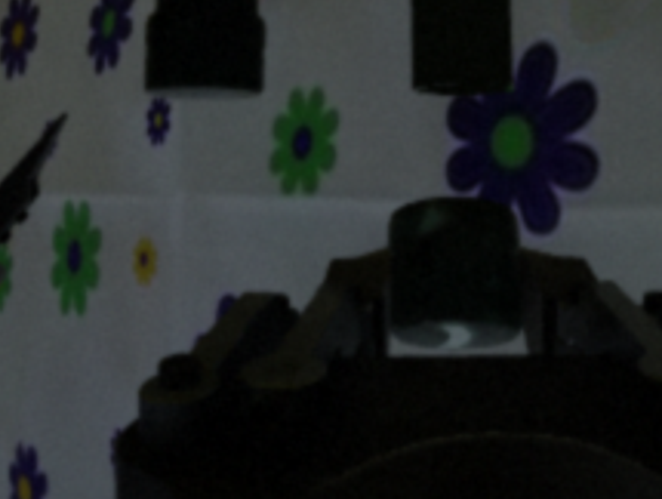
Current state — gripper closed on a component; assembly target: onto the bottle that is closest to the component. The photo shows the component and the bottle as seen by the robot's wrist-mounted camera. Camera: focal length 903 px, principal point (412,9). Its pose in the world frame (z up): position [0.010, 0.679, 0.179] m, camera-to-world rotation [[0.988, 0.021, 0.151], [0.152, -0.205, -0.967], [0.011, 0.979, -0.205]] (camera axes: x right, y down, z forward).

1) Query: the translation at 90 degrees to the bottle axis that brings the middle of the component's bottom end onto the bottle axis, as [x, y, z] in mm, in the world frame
[2.6, 3.9, 0.0]
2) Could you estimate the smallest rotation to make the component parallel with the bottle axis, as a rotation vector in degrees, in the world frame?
[20, 4, 0]
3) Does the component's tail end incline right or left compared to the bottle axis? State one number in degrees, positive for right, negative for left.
0
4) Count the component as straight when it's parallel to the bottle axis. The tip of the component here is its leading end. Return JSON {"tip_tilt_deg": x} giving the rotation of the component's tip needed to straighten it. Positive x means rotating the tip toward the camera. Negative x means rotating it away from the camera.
{"tip_tilt_deg": 20}
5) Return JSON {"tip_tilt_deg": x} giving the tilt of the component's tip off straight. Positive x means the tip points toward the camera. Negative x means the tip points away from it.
{"tip_tilt_deg": -20}
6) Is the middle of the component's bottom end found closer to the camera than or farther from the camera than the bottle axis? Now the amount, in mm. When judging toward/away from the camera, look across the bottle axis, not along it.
Hard to tell from this view: somewhere between 8.0 mm closer and 19.0 mm farther. I'd look again from closer, or from another side.
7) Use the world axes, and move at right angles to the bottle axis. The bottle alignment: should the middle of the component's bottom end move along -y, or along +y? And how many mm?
Hard to tell from this view: somewhere between 2.0 mm -y and 12.0 mm +y. I'd look again from closer, or from another side.
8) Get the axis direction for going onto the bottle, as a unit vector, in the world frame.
[0.00, 0.00, -1.00]
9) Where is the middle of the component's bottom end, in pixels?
(453,215)
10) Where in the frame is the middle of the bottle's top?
(463,89)
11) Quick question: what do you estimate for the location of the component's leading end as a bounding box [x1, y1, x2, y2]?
[389, 192, 516, 235]
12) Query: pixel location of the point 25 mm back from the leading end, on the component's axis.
(455,320)
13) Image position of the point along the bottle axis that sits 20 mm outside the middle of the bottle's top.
(465,171)
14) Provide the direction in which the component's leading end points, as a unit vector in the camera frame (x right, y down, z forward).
[0.00, -0.85, 0.53]
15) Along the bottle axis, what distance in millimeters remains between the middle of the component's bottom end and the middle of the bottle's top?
30.3 mm
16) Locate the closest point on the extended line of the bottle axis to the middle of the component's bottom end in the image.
(466,215)
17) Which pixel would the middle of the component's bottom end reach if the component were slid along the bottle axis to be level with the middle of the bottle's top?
(450,91)
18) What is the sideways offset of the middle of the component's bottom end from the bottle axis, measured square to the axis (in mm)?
4.7 mm
